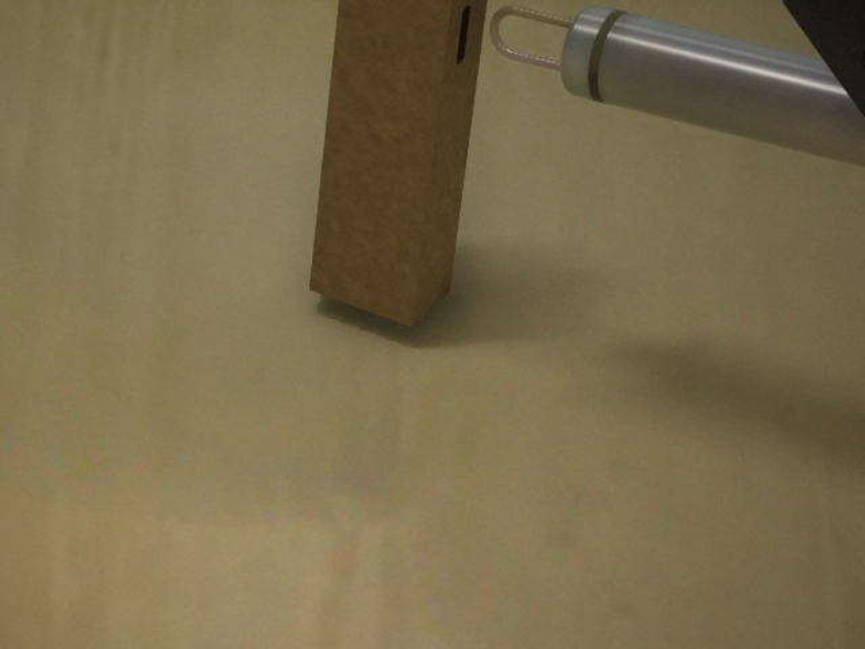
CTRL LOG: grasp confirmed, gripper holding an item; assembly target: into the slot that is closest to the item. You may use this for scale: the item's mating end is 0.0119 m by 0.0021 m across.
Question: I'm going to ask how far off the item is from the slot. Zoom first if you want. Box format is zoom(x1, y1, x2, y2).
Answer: zoom(440, 0, 650, 210)
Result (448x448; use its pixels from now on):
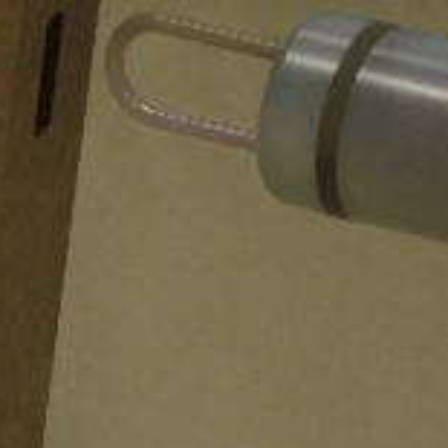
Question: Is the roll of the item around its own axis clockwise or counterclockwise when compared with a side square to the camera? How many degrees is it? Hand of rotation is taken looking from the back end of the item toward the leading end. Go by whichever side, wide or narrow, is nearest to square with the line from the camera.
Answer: counterclockwise, 25°
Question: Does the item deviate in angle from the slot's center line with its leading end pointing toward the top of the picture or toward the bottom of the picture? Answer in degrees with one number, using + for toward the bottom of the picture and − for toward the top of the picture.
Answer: 4
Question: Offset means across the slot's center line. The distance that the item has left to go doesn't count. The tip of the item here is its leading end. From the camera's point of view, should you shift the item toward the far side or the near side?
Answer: The far side
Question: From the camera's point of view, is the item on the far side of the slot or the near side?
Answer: The near side
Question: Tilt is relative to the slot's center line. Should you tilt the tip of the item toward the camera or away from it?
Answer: toward
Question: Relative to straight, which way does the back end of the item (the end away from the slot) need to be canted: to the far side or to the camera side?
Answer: Far side
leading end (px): (104, 57)
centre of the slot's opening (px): (48, 74)
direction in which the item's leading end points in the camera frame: [-0.87, -0.25, 0.42]
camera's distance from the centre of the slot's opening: 65.4 cm
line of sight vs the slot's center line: 69°
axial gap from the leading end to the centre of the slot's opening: 6 mm
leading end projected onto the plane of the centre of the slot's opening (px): (48, 39)
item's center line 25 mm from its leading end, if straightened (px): (338, 132)
